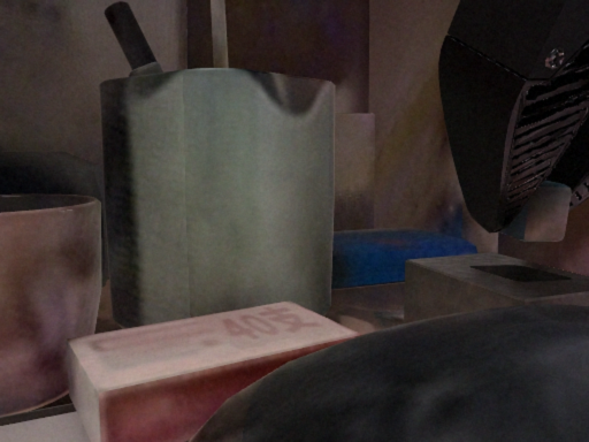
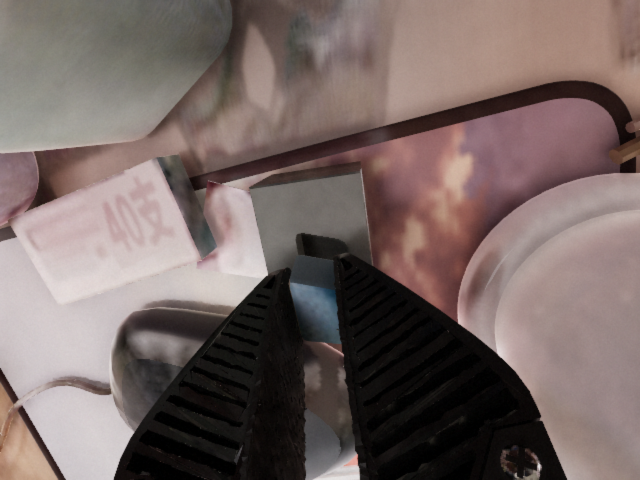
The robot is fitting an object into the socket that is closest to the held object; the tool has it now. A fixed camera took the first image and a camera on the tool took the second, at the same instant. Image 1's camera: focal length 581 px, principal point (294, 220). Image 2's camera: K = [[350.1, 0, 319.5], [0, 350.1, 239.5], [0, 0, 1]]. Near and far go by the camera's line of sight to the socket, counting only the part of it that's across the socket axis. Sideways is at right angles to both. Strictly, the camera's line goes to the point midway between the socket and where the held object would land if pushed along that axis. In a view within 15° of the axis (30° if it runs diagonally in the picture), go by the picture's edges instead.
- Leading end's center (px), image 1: (520, 234)
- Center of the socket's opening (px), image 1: (518, 272)
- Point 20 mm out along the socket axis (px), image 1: (521, 202)
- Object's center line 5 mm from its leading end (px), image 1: (522, 217)
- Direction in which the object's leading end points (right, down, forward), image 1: [-0.05, 0.97, 0.23]
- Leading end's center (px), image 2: (323, 282)
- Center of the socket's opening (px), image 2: (326, 268)
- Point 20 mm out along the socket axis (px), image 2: (319, 297)
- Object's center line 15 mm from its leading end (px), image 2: (319, 313)
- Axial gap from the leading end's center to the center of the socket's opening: 10.9 mm
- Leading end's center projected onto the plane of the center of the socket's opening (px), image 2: (326, 268)
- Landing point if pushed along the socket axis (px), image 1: (518, 272)
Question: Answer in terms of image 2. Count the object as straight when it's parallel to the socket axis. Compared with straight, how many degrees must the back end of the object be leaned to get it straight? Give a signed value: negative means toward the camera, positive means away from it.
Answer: -5.9°
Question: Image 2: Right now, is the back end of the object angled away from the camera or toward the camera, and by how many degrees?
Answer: Away from the camera, 5.9 degrees
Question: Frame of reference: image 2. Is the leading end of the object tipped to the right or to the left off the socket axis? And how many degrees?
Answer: Left, 3.2°
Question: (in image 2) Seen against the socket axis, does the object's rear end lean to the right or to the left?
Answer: Right
